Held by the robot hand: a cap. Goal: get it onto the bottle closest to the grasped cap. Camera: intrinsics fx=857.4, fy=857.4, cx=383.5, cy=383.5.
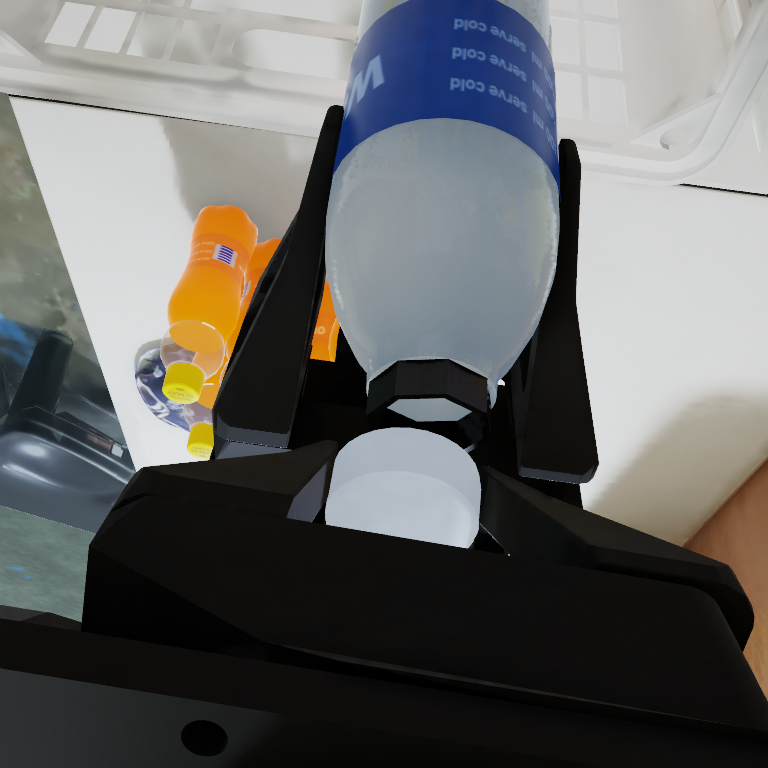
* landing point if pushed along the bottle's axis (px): (408, 451)
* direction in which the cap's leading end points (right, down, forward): [0.09, -0.68, 0.73]
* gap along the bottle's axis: 6.2 mm
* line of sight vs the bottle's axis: 59°
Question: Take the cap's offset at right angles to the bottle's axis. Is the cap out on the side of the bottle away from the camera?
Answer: Yes
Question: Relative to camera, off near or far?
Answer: Far
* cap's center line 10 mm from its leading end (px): (401, 518)
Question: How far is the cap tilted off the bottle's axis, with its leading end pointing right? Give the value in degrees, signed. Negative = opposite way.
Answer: 0
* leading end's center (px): (405, 478)
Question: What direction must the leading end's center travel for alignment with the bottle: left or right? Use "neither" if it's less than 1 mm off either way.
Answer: right
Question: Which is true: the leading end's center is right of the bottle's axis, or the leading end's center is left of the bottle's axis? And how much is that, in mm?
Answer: 3.6 mm left
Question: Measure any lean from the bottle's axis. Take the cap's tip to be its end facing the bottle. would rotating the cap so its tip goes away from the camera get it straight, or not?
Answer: no
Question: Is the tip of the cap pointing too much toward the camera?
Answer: No
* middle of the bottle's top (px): (428, 428)
